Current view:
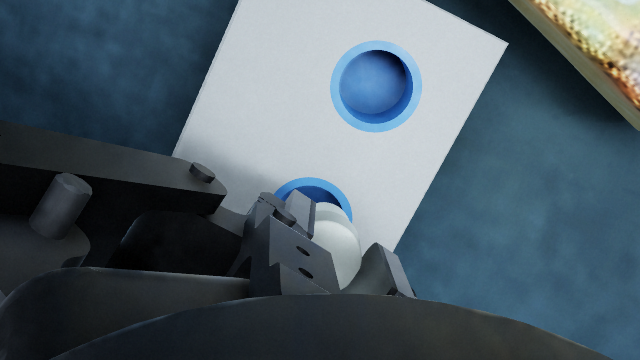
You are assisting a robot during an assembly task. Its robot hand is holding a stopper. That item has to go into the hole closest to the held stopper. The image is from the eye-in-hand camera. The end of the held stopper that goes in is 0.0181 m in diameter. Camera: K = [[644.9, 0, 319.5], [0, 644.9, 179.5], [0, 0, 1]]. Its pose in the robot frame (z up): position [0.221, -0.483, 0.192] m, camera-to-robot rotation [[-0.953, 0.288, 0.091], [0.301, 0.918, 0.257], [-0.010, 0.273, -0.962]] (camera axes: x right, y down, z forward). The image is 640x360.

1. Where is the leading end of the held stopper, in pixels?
(323, 227)
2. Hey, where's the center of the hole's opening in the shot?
(309, 219)
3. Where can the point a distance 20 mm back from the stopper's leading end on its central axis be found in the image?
(323, 246)
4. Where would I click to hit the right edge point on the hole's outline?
(343, 220)
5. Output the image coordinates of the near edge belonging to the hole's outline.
(310, 185)
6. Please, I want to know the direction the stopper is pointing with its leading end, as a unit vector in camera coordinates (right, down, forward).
[0.01, -0.20, 0.98]
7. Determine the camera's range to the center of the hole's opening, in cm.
20.9 cm
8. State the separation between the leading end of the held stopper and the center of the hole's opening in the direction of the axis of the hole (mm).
9 mm
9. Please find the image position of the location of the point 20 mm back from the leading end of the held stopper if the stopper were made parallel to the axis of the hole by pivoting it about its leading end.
(323, 252)
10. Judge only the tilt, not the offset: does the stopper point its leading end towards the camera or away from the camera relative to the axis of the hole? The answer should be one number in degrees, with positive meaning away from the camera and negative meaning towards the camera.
4
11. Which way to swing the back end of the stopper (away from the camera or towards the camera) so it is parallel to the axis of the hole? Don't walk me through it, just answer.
Away
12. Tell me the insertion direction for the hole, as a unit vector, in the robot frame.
[0.00, 0.00, -1.00]
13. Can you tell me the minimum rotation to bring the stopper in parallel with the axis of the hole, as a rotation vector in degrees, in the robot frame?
[-4, 1, 0]
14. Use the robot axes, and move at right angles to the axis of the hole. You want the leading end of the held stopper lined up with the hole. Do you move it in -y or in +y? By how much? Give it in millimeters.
-y, 1 mm
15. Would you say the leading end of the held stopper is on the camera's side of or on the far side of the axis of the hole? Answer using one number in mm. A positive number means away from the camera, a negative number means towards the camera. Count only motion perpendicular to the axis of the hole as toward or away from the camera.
-1
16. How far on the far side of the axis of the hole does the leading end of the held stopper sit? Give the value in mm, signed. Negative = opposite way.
-1
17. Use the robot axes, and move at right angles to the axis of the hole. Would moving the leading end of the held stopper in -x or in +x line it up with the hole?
+x
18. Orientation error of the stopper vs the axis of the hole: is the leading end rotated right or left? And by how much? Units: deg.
0 deg
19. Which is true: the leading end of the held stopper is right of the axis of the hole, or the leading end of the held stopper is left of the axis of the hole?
Right
